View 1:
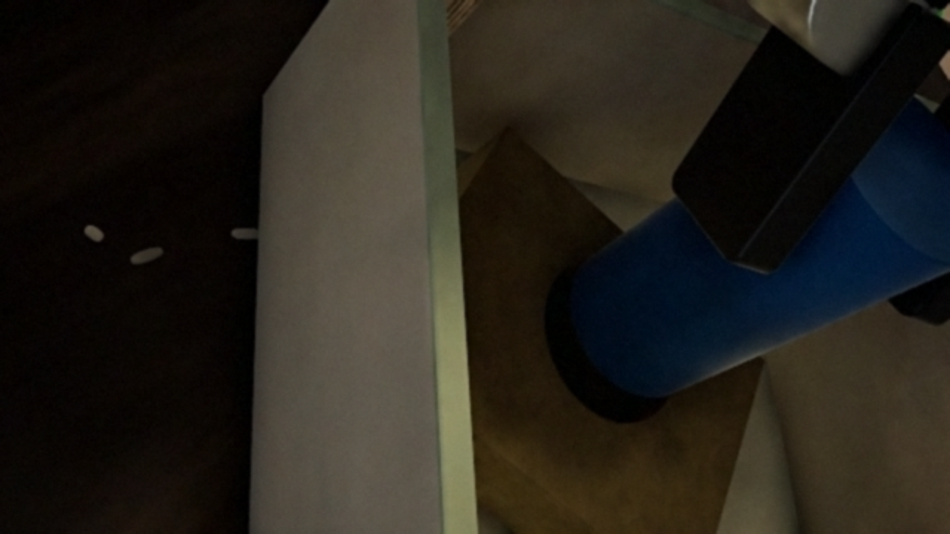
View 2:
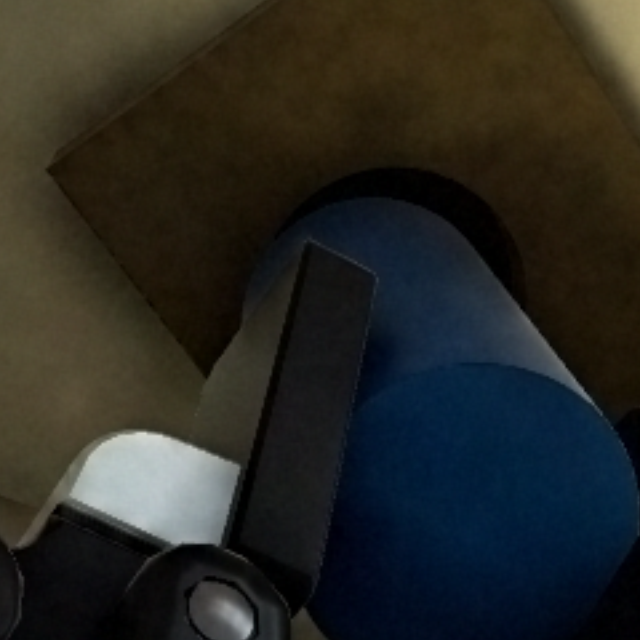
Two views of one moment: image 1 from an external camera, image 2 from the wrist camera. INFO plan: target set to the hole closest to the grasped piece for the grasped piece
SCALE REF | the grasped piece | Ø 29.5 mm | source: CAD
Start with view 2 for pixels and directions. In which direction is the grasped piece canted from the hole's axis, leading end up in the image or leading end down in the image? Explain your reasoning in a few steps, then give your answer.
Leading end at x=368, y=321
50 mm back along its center line: x=446, y=489
If it were straight, that would be at x=428, y=448
The difference has a component of 42.0 px down in the image
At about 10.93 px/mm, that's 42.0 / 10.93 = 3.8 mm
Its rear end leans asin(3.8 / 50) = 4° that way, so its leading end points up in the image
=> Up

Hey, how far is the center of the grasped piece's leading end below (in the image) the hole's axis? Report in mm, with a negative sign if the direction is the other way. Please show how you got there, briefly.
Leading end at x=368, y=321, hole at x=393, y=302
Gap along the axis ≈ 3.7 mm
Pushed straight in, it lands at x=365, y=314
Its miss has a component of 11.0 px down in the image
Scale that way ≈ 8.27 px/mm
Offset = 11.0 / 8.27 = 1.3 mm
=> 1.3

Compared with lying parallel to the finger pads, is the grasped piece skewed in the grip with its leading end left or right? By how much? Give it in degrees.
Left, 1°

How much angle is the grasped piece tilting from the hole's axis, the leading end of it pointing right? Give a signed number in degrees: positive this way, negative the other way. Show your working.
Leading end at x=368, y=321
50 mm back along its center line: x=446, y=489
If it were straight, that would be at x=428, y=448
The difference has a component of 19.2 px right
At about 11.36 px/mm, that's 19.2 / 11.36 = 1.7 mm
Its rear end leans asin(1.7 / 50) = 2° that way, so its leading end points left
=> -2

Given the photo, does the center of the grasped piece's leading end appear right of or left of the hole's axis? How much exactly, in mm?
Left, 3.3 mm

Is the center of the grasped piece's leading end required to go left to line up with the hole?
No
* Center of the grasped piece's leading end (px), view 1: x=635, y=321
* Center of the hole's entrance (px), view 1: x=613, y=338
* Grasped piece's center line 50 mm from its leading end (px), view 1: x=854, y=197
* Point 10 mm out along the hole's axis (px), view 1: x=650, y=322
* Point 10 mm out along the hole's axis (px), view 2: x=403, y=321
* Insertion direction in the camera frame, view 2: [-0.11, -0.24, 0.97]
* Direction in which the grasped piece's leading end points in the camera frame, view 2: [-0.14, -0.31, 0.94]
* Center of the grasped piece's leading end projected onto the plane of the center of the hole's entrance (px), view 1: x=622, y=327
